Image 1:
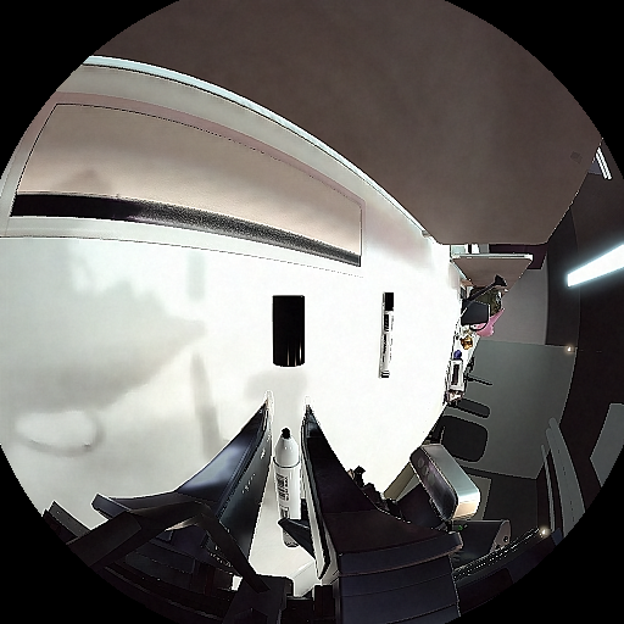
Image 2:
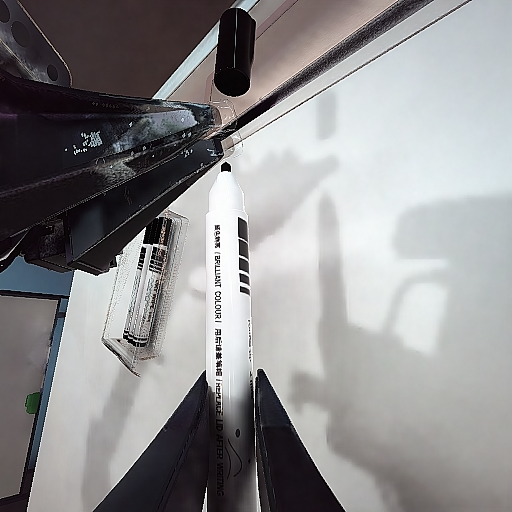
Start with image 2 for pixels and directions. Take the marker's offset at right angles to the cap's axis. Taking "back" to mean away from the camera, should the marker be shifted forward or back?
forward

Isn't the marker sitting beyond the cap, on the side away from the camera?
Yes

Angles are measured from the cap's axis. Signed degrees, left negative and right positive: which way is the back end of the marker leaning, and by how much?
+5.1°

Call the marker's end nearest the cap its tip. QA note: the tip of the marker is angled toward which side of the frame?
Left

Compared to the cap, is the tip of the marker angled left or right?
Left.
